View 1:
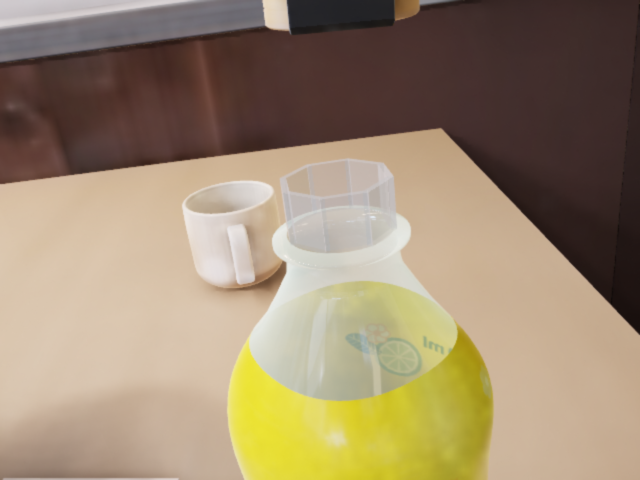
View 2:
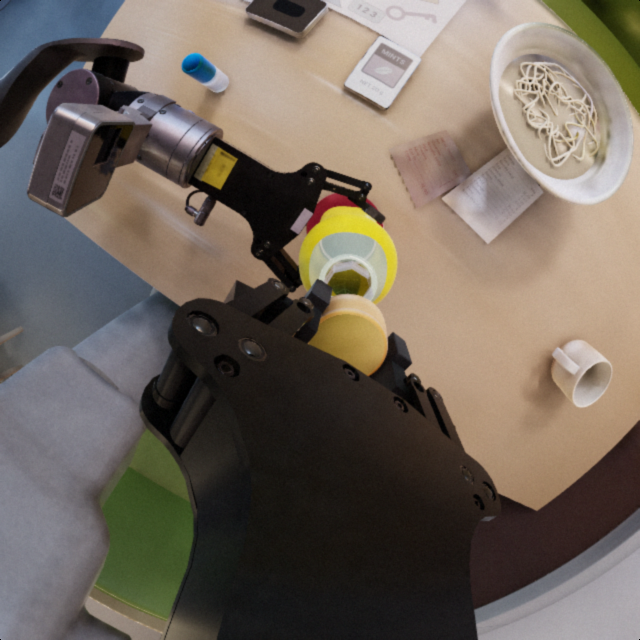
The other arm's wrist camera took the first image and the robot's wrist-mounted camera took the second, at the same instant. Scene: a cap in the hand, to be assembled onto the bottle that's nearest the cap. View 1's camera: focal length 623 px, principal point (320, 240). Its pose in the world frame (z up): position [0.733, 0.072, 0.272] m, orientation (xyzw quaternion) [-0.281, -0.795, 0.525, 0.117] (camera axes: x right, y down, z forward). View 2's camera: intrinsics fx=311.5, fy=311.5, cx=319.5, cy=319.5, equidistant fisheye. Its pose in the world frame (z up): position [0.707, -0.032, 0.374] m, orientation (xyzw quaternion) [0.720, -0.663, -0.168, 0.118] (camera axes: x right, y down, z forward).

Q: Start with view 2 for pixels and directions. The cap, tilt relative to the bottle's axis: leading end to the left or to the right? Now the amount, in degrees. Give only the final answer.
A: right, 1°
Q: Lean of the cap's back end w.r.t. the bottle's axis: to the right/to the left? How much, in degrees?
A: left, 1°
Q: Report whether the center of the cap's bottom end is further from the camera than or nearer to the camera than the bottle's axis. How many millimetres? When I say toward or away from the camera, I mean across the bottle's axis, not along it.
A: further, 6.1 mm
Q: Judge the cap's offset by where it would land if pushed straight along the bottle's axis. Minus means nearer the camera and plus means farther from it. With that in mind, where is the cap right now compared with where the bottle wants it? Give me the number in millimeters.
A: +6.1 mm
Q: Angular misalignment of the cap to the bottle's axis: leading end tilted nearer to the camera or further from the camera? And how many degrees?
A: nearer, 1°
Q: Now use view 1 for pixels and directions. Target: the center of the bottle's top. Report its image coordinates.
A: (335, 177)
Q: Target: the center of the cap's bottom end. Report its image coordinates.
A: (342, 19)
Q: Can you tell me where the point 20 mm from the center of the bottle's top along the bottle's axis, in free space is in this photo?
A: (325, 86)
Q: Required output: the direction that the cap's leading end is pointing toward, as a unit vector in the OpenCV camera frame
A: [0.09, 0.90, 0.42]
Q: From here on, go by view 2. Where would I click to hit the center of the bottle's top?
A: (347, 291)
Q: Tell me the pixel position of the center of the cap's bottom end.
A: (347, 329)
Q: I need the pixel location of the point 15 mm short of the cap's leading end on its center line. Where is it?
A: (346, 347)
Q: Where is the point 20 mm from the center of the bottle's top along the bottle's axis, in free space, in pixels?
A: (347, 305)
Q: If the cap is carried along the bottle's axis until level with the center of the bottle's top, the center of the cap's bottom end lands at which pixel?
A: (347, 302)
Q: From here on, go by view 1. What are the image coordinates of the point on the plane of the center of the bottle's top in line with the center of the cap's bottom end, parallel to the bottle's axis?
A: (355, 169)
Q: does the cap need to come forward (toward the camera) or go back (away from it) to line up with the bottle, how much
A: forward, 3.8 mm
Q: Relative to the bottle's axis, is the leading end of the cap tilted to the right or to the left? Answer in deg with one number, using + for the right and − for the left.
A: -1
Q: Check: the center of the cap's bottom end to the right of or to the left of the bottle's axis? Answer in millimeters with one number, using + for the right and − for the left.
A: +4.7
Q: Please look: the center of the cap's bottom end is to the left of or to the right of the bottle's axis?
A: right
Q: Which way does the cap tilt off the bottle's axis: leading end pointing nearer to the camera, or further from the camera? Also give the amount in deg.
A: 0°
